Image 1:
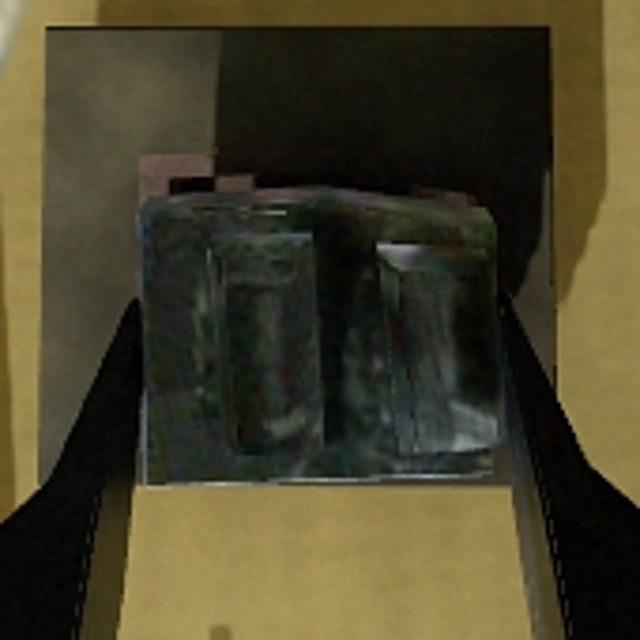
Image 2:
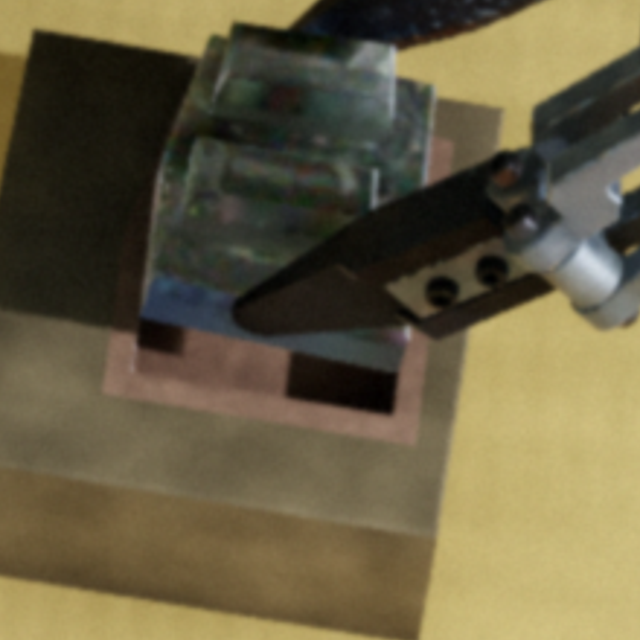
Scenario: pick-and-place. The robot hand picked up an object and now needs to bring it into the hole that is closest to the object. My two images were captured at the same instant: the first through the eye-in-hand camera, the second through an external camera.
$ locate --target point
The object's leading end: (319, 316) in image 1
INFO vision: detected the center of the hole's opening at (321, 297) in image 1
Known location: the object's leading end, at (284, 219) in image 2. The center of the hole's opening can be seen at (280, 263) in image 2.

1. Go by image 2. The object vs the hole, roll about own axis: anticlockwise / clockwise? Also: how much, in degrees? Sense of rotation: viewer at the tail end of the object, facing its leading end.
Anticlockwise, 1°

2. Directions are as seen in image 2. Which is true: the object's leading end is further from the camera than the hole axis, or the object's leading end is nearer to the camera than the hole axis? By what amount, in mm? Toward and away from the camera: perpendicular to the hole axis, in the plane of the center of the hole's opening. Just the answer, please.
Nearer, 0.2 mm

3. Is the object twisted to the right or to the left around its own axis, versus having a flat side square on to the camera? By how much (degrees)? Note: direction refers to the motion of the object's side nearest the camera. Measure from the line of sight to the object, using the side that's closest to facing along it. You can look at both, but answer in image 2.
Right, 6°

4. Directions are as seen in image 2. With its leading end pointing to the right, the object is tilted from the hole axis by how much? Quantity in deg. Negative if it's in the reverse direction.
-6

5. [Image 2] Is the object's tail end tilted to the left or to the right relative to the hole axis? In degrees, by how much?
Right, 6°
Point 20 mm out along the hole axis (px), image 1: (320, 335)
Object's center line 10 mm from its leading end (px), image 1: (318, 344)
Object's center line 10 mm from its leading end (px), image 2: (296, 182)
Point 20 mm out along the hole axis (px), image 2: (291, 188)
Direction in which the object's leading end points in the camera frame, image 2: [-0.26, 0.57, 0.78]
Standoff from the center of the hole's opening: 12.0 mm
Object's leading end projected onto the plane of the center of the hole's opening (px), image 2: (278, 264)
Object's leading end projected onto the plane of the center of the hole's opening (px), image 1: (320, 295)
